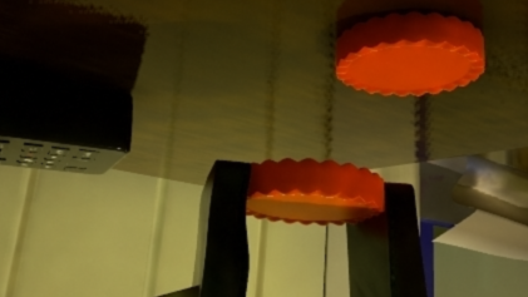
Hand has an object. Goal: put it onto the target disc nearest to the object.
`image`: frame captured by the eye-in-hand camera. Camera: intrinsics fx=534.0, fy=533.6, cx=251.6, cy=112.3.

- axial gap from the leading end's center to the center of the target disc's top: 0.0250 m
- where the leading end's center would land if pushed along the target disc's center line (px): (312, 71)
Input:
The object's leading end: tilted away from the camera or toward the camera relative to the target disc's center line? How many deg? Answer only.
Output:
away, 5°
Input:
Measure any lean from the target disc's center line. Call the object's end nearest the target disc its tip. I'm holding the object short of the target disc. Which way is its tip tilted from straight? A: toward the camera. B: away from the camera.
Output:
B
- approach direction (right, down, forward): [0.08, -0.95, 0.29]
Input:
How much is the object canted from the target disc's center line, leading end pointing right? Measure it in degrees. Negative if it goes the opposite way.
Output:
-1
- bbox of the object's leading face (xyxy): [234, 157, 383, 197]
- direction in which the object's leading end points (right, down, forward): [0.07, -0.93, 0.37]
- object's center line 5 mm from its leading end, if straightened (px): (306, 202)
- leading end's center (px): (307, 179)
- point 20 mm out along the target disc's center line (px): (408, 161)
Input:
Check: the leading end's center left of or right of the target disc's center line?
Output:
left
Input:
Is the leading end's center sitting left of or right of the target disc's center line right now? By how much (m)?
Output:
left, 0.0209 m
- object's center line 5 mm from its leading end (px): (306, 202)
